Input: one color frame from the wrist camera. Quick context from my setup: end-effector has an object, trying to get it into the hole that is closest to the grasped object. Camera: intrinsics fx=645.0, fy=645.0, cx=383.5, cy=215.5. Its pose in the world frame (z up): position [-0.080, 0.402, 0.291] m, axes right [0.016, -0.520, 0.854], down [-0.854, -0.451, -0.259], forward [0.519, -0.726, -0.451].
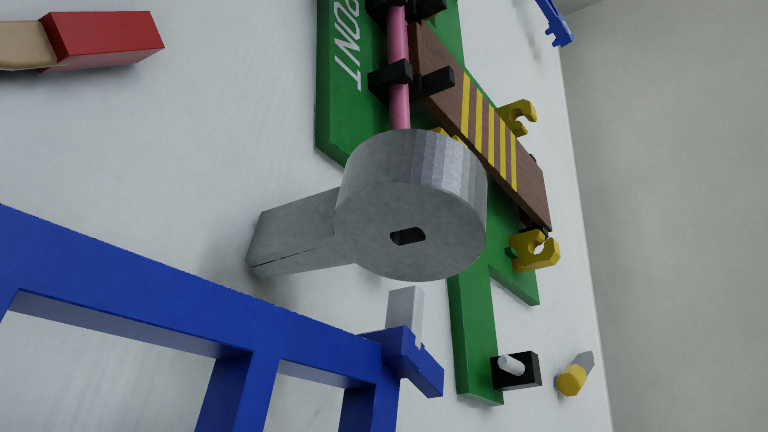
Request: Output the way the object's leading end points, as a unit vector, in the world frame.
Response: [0.98, -0.18, 0.00]
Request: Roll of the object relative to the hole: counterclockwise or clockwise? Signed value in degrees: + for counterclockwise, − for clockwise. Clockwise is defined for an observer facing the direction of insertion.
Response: 2
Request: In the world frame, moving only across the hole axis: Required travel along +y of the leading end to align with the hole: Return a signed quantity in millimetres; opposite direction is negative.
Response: 2.3
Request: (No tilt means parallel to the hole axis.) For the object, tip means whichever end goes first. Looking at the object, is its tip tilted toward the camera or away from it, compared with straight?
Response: toward
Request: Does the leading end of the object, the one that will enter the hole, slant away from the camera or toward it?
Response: toward
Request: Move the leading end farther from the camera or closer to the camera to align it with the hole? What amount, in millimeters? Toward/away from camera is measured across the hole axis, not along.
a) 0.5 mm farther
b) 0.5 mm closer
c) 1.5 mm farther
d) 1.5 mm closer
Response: d
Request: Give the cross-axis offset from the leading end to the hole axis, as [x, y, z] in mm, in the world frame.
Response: [0.5, 2.3, -0.9]
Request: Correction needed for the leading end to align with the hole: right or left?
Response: Left
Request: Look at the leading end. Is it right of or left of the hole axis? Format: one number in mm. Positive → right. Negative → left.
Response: 2.0
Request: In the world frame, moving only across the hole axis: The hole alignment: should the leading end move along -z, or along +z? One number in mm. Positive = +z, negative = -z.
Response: -0.9
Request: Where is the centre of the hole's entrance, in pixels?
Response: [407, 236]
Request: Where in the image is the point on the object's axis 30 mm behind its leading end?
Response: [397, 388]
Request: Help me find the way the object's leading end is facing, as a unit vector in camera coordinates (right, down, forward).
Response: [0.11, -0.76, 0.64]
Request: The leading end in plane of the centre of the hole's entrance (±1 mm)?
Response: No
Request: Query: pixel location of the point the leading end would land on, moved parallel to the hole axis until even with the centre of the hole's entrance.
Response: [413, 240]
